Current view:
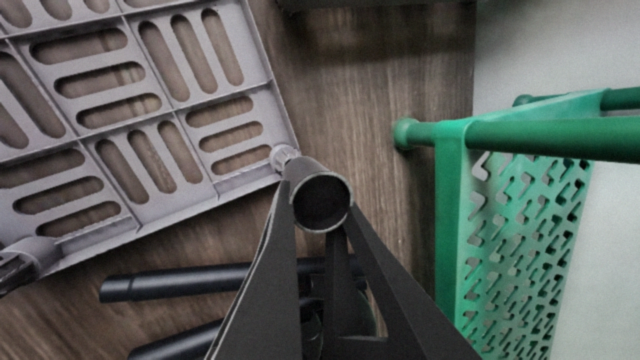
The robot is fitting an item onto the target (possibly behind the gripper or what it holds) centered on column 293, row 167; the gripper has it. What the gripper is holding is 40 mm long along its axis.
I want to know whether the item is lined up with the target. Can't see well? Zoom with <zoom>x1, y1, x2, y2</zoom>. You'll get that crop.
<zoom>240, 120, 340, 220</zoom>
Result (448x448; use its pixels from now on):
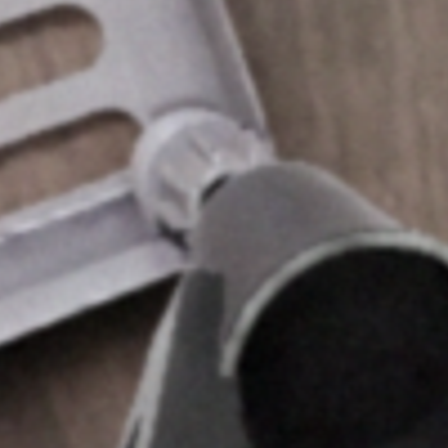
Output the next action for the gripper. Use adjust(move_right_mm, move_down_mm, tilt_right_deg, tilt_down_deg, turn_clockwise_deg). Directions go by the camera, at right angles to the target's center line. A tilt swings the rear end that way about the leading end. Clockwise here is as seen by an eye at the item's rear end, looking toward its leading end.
adjust(-0.3, -0.1, 2, -6, 0)
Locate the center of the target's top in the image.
(237, 210)
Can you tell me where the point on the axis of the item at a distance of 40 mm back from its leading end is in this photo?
(371, 378)
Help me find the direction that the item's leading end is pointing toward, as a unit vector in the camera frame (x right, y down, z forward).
[-0.29, -0.32, 0.90]
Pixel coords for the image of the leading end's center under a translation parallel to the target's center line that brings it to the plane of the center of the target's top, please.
(239, 211)
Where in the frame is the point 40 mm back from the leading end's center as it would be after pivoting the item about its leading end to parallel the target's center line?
(384, 336)
